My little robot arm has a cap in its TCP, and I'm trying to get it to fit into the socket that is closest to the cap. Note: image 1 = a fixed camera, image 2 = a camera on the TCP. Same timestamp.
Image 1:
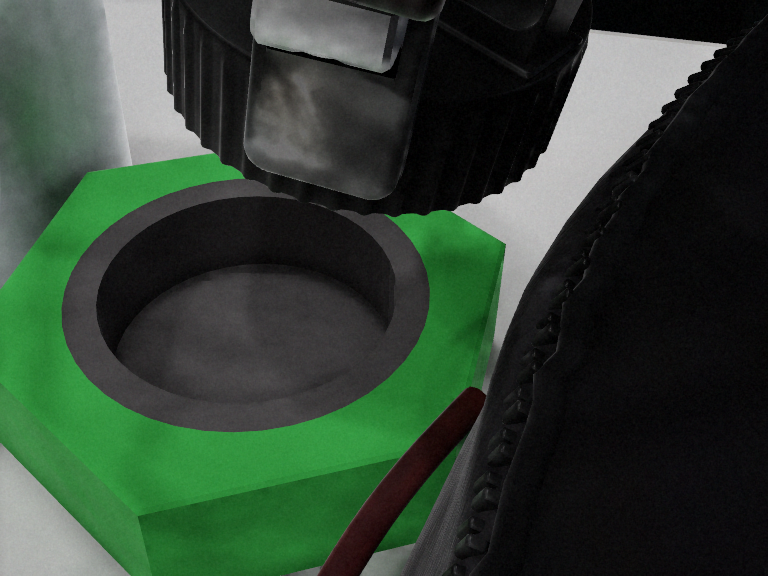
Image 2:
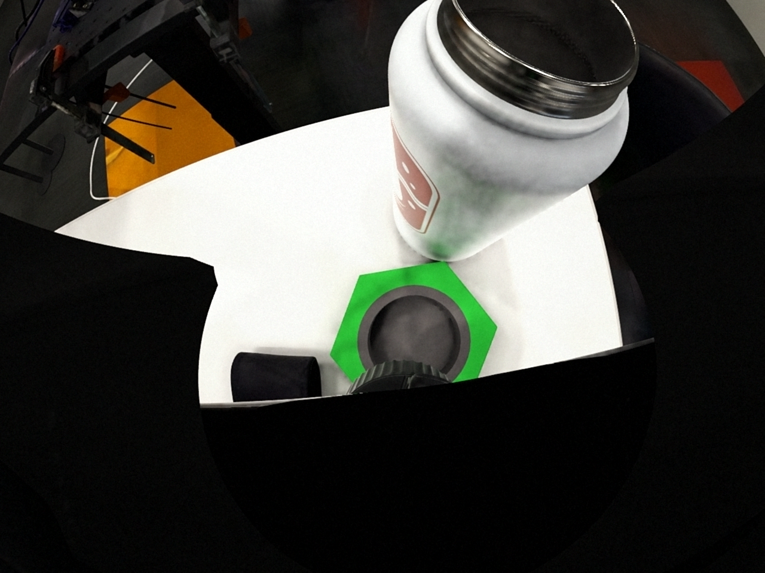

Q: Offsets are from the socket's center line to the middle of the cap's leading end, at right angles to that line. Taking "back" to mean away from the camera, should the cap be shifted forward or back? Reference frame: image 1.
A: back
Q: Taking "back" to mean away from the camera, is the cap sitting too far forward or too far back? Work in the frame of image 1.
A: too far forward
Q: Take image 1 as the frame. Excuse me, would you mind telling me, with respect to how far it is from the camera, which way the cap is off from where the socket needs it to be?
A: Too near the camera
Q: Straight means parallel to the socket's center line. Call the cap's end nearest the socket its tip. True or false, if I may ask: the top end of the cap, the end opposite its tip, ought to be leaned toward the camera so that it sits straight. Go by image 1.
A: False
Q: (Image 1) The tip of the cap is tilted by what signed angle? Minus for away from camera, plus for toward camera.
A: -5°
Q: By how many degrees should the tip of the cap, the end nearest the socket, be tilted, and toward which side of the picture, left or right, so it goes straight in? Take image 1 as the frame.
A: 8° to the right
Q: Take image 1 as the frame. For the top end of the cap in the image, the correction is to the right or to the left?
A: left
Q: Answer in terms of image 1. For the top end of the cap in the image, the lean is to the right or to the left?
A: right
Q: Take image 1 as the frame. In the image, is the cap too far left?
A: No
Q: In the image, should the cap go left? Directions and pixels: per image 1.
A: Yes
